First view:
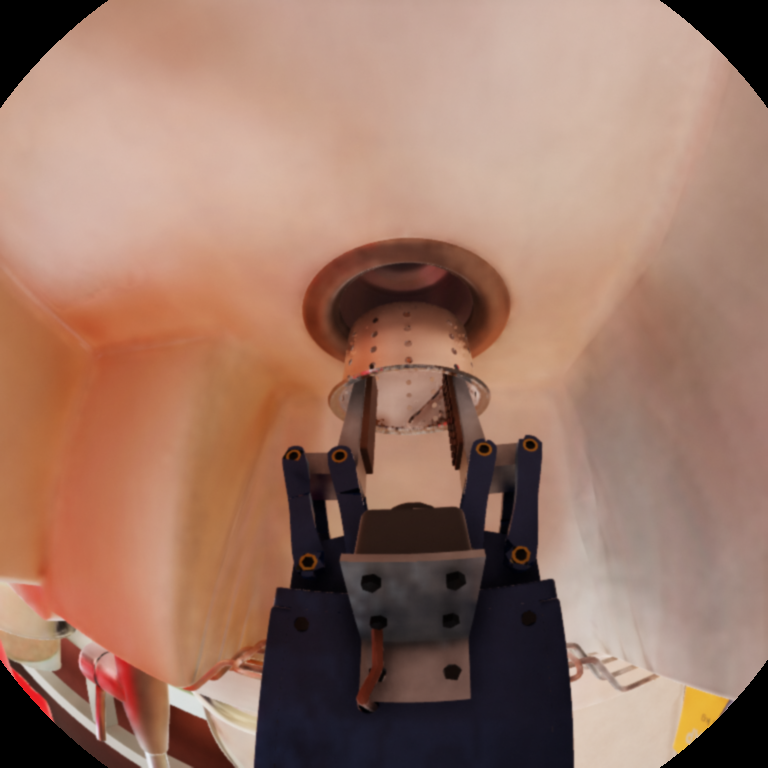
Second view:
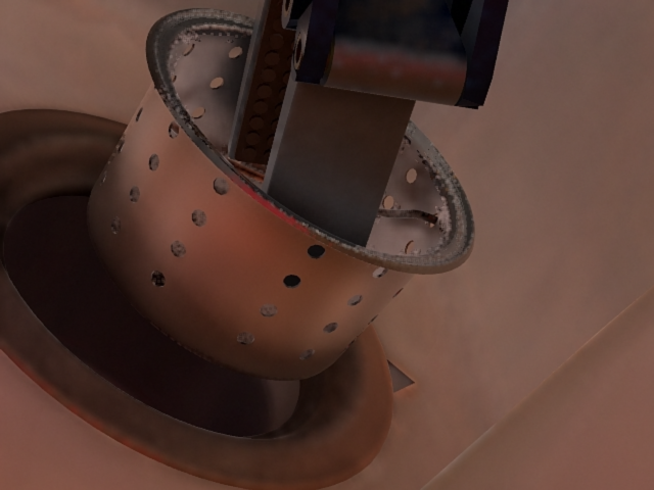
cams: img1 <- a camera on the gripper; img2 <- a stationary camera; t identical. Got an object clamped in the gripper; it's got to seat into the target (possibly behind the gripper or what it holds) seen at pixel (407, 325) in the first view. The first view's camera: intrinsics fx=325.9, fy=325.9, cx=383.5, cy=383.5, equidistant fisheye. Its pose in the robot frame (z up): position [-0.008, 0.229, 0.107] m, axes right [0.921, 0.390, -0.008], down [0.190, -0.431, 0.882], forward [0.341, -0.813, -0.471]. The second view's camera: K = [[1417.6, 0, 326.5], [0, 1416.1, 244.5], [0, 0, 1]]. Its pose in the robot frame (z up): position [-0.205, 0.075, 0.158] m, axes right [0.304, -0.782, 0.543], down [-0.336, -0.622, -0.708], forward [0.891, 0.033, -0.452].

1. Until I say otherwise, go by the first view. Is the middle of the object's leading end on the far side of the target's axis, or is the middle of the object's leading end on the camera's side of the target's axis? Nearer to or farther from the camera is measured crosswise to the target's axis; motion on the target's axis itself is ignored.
far side

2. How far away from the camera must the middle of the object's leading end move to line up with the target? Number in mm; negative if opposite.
-5.8

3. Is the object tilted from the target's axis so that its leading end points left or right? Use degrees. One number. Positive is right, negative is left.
0.1
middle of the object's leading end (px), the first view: (407, 337)
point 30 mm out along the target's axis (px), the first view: (408, 373)
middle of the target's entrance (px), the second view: (181, 277)
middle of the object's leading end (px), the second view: (214, 275)
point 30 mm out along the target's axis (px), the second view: (253, 176)
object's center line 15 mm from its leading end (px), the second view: (250, 226)
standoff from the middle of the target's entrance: 3.8 mm
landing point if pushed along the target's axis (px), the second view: (205, 288)
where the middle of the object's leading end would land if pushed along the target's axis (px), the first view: (407, 332)

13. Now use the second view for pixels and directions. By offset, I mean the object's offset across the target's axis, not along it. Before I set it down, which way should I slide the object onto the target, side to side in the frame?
Left

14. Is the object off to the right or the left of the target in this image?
The right
